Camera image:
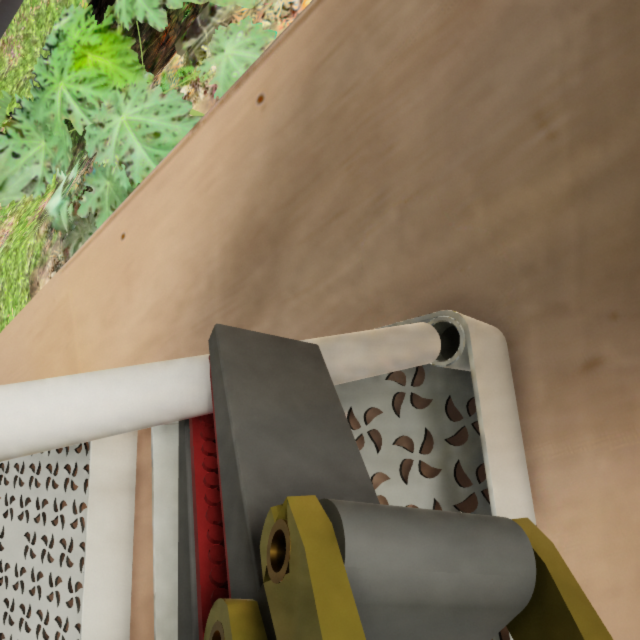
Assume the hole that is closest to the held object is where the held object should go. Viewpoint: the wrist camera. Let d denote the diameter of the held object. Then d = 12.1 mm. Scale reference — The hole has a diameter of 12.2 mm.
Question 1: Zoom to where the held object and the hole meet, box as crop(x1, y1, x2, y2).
crop(310, 240, 520, 450)
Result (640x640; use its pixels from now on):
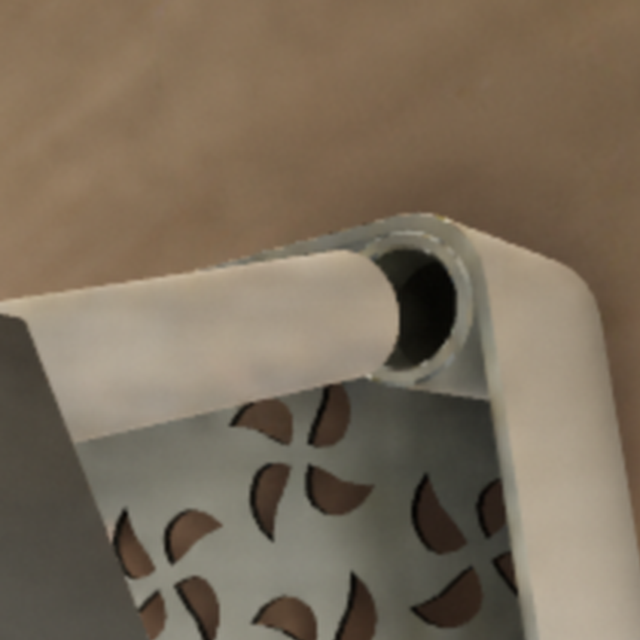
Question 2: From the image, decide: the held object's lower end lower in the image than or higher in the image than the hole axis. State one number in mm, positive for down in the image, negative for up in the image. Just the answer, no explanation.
+1.7
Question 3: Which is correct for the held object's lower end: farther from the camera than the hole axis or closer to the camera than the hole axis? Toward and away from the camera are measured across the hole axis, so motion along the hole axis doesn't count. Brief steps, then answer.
Leading end at (347, 314), hole at (400, 307)
Gap along the axis ≈ 15.3 mm
Pushed straight in, it lands at (429, 330)
Its miss has a component of 32.3 px closer to the camera
Scale that way ≈ 8.61 px/mm
Offset = 32.3 / 8.61 = 3.8 mm
So: closer
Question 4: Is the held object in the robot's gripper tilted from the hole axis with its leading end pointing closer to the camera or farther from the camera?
closer
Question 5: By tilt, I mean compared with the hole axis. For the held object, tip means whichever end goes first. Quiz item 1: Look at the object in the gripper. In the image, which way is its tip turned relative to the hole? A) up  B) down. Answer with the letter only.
A
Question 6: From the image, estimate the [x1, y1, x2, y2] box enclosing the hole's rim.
[349, 248, 454, 367]
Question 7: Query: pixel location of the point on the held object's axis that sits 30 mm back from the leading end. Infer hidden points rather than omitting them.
(133, 354)
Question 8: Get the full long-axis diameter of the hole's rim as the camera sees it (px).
121 px
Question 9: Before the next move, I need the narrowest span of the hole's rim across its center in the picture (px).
104 px
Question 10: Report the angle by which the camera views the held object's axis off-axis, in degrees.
37 deg
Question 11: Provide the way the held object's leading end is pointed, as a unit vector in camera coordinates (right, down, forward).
[0.72, -0.09, 0.69]
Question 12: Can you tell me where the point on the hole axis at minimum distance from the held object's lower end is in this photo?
(318, 290)
